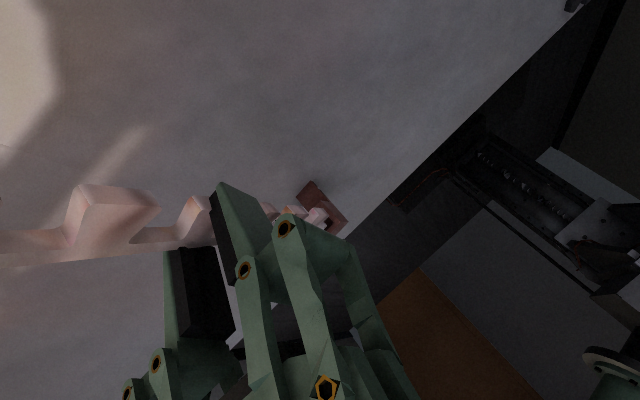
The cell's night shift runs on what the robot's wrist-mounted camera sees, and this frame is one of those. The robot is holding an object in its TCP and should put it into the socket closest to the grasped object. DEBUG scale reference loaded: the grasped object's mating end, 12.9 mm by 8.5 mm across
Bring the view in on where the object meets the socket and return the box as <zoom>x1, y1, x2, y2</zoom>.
<zoom>280, 180, 380, 280</zoom>
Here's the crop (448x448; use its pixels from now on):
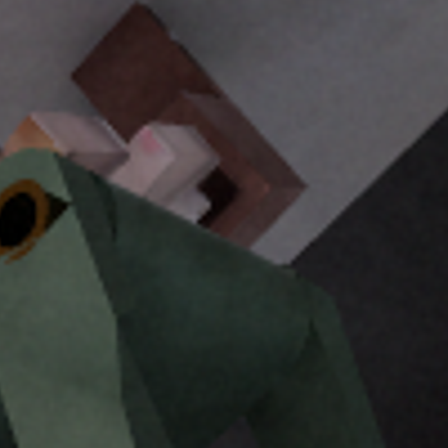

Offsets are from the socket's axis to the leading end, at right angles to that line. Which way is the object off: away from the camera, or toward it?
away

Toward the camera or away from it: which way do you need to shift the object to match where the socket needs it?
Toward

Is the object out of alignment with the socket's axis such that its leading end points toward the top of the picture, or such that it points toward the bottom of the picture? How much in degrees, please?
Unclear from this view: somewhere between 23° up and 30° down. I'd look again from closer, or from another side.

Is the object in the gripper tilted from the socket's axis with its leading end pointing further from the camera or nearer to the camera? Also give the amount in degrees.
Hard to tell from this view: somewhere between 38° nearer and 14° further. I'd look again from closer, or from another side.

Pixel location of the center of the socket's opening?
[202, 198]

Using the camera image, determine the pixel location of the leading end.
[181, 209]

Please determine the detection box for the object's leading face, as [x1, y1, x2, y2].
[150, 176, 213, 243]

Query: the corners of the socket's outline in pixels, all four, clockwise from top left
[208, 156], [242, 191], [195, 240], [163, 205]

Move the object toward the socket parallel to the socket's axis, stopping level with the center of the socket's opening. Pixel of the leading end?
[189, 209]

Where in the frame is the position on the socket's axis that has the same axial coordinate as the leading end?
[194, 199]

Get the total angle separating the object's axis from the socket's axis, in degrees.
0
